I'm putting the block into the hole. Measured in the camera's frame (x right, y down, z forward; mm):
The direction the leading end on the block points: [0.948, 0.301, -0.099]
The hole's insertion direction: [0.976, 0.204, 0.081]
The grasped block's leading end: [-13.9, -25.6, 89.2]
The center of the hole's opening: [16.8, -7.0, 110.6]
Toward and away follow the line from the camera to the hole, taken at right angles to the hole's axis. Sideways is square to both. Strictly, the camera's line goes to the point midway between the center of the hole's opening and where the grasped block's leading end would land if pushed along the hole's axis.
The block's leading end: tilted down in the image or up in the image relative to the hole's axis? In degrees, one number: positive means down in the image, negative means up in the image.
4

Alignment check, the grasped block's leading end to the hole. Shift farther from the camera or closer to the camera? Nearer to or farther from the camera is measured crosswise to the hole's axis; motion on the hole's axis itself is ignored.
Farther

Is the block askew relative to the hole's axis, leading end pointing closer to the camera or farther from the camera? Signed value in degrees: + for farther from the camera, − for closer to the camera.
-11

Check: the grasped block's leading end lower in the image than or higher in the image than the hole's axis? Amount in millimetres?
14.7 mm higher
